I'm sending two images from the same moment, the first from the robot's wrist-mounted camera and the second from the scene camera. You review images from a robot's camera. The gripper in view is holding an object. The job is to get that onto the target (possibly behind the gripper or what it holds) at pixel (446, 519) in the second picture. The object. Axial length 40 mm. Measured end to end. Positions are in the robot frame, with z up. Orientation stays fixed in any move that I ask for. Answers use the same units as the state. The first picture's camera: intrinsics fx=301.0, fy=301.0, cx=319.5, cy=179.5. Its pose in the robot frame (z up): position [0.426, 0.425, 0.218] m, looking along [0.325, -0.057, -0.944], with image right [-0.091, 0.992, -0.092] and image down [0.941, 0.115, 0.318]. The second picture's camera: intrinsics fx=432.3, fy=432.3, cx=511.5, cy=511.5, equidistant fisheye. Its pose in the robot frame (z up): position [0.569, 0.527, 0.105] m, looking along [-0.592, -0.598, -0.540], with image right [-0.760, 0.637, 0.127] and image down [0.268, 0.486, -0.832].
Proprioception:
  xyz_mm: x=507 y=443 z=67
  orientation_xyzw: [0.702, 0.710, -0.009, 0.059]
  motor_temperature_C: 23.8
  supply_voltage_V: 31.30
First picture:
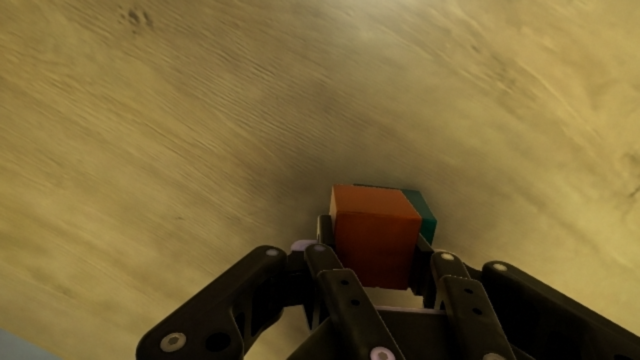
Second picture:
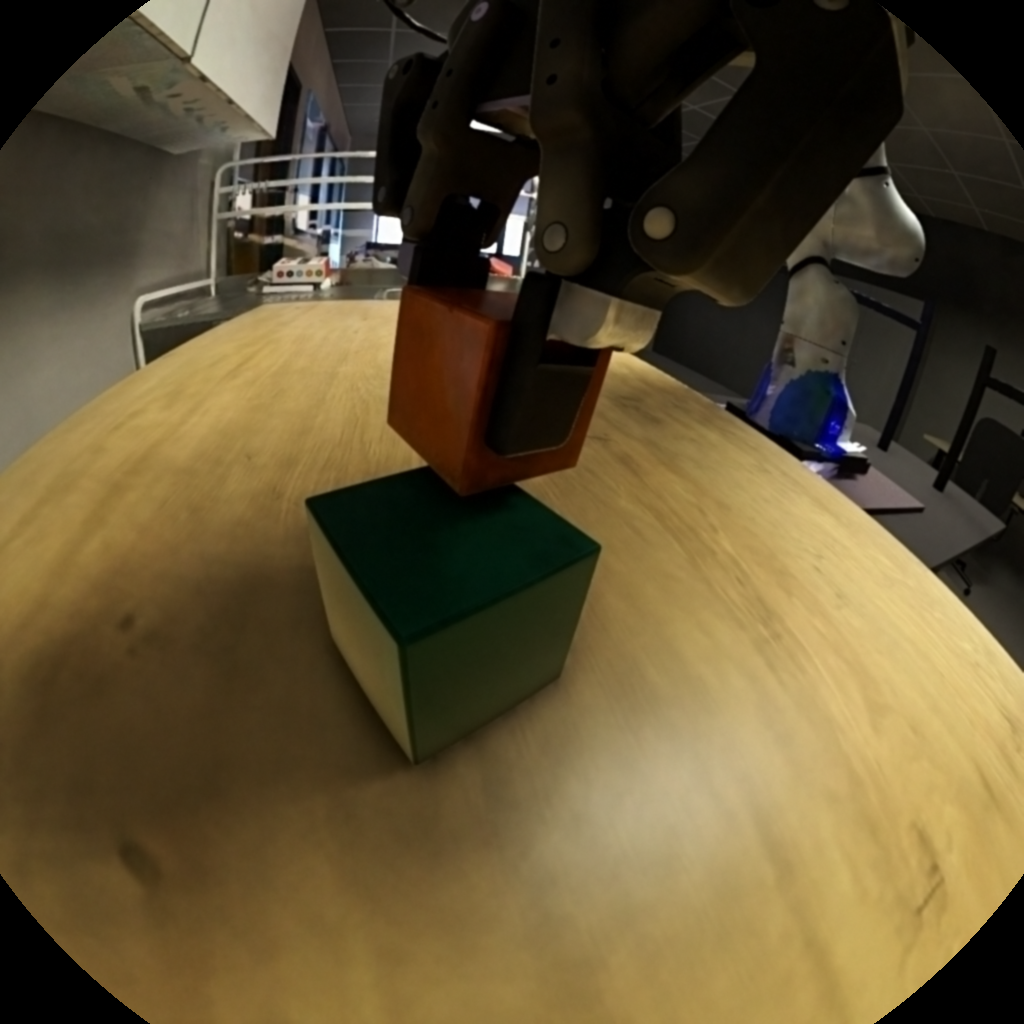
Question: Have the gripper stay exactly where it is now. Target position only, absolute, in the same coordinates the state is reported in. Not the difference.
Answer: x=507 y=443 z=67
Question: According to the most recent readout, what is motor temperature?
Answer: 23.8 C
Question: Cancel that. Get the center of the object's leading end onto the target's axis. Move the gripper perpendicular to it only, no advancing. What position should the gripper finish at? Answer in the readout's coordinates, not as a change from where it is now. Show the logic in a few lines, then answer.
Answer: Now at x=507 y=443 z=67
Move by x=23 y=20 z=0
x: 507 + 23 = 530
y: 443 + 20 = 463
z: 67 + 0 = 67
Answer: x=530 y=463 z=67
